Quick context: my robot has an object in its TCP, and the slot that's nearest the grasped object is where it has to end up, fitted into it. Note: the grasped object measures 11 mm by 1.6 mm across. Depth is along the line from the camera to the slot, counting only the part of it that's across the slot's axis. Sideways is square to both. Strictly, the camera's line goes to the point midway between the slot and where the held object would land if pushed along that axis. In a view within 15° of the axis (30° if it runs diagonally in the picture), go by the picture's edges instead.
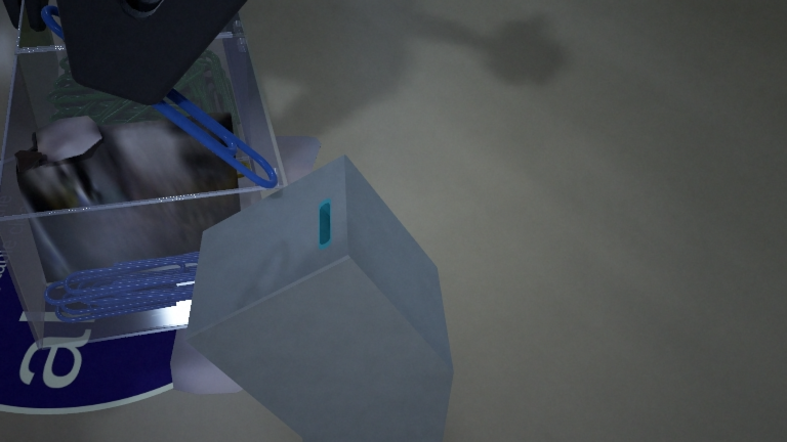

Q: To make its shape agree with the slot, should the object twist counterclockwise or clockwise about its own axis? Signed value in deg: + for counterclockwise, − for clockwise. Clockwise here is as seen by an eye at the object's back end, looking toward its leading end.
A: -8.5
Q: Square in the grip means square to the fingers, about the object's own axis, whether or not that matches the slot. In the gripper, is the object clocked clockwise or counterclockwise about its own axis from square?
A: clockwise
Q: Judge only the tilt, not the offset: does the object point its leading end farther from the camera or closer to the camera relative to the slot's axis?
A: closer
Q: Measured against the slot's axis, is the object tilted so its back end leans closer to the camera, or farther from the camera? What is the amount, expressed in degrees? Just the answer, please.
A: farther, 11.8 degrees
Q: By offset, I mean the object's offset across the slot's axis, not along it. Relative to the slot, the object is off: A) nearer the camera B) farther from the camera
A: B
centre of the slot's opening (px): [324, 223]
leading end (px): [276, 183]
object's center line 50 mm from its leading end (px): [46, 8]
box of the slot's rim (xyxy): [319, 203, 330, 244]
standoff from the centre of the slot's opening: 8.7 mm
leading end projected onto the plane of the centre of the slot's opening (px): [303, 212]
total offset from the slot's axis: 8.6 mm
